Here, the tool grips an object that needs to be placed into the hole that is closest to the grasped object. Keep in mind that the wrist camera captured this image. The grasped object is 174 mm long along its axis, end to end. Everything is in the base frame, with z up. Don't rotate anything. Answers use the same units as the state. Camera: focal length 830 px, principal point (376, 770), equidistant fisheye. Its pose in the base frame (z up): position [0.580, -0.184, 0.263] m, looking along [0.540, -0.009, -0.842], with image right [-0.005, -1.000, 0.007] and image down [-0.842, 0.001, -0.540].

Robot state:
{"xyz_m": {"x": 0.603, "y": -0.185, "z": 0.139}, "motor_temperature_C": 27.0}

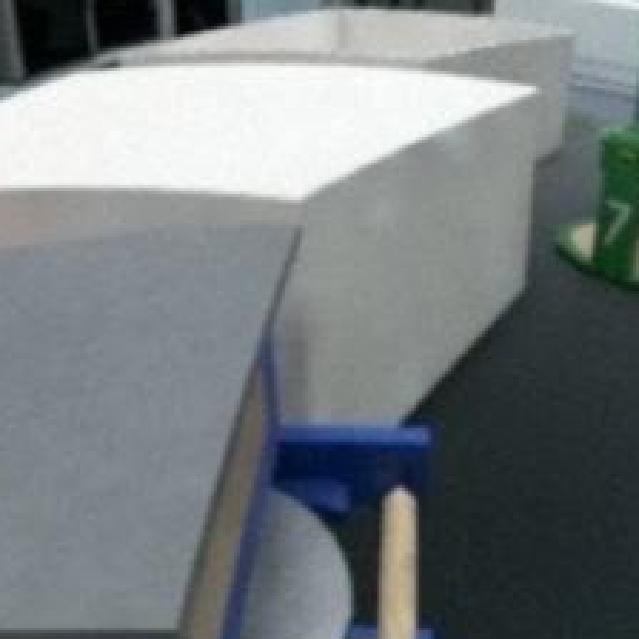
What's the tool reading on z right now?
0.139

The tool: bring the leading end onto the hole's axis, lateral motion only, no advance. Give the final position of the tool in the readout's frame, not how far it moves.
{"x": 0.603, "y": -0.182, "z": 0.135}

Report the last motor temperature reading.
27.0 C

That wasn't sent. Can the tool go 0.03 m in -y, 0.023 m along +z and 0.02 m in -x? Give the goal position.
{"x": 0.583, "y": -0.215, "z": 0.162}
